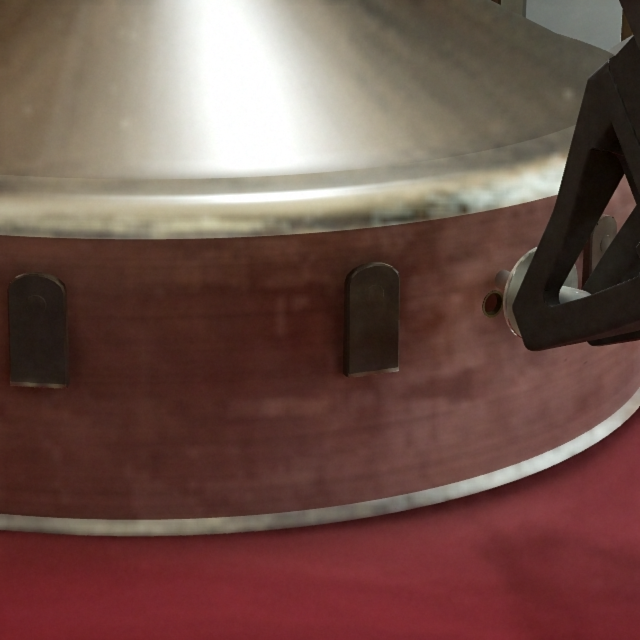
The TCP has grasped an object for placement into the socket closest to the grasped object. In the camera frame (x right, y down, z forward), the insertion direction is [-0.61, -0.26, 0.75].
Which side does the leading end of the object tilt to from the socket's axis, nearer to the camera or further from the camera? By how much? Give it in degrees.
1° further
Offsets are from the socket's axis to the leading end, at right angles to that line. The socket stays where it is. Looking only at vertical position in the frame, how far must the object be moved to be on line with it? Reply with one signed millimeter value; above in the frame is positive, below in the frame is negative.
-7 mm
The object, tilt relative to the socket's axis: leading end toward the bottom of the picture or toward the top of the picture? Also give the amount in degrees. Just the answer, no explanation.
0°
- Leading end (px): x=501, y=279
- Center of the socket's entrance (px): x=493, y=304
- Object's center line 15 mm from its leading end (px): x=538, y=292
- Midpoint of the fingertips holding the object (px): x=553, y=327
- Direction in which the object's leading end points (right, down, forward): [-0.60, -0.25, 0.76]
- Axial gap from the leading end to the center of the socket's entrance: 1 mm
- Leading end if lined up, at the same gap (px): x=496, y=305
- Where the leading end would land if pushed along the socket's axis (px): x=499, y=278
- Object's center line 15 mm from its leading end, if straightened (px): x=538, y=292
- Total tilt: 1°
